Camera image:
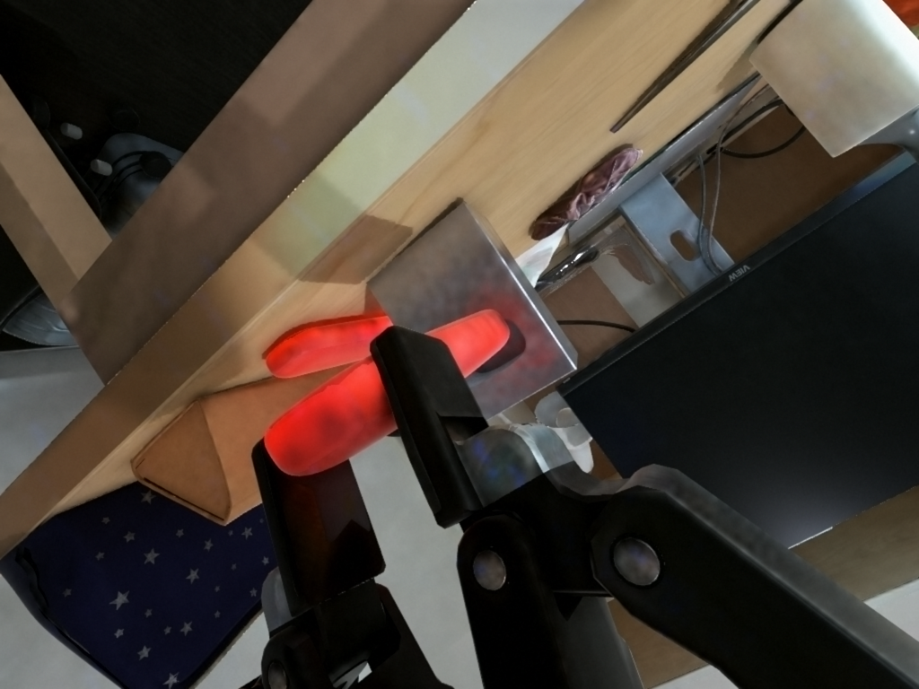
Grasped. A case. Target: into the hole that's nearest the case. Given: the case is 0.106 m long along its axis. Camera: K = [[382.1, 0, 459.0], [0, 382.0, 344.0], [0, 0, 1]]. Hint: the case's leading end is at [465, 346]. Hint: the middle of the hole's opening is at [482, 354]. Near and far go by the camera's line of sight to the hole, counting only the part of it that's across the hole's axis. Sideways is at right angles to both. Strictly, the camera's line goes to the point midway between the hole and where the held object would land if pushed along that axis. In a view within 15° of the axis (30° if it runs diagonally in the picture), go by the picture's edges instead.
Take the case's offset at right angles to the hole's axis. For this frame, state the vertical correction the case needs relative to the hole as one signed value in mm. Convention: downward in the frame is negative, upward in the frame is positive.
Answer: -8 mm

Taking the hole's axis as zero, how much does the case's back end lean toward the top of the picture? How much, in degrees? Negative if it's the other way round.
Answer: -1
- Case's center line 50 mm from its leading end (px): [423, 370]
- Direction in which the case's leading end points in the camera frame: [0.28, -0.15, 0.95]
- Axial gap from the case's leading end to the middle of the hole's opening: 29 mm
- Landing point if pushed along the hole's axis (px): [481, 338]
